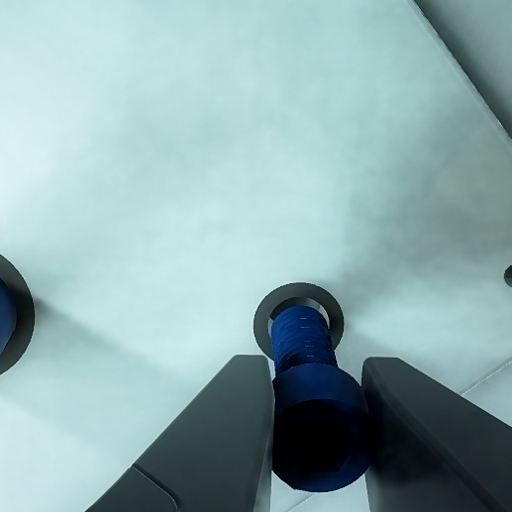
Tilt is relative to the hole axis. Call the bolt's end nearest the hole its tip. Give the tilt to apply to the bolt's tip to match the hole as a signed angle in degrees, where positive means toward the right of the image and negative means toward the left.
-2°
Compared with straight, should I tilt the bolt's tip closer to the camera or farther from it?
Farther from the camera.
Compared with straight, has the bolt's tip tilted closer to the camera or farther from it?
Closer to the camera.
